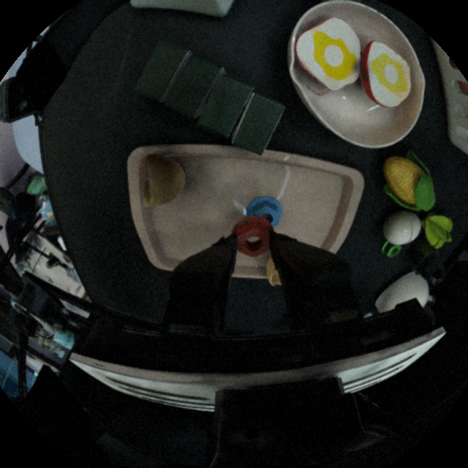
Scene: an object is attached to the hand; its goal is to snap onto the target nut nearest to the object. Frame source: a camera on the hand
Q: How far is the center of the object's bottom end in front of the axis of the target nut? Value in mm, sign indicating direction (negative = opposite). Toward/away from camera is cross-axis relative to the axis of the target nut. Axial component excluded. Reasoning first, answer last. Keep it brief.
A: Leading end at (252, 234), target nut at (265, 219)
Gap along the axis ≈ 21.8 mm
Pushed straight on, it lands at (251, 218)
Its miss has a component of 3.1 px toward the viewer
Scale that way ≈ 0.92 px/mm
Offset = 3.1 / 0.92 = 3.4 mm
So: 3.4
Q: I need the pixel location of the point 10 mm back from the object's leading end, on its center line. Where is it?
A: (253, 241)
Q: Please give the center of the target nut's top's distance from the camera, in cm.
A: 17.3 cm
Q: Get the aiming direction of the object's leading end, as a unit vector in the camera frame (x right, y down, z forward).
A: [0.02, -0.55, 0.83]
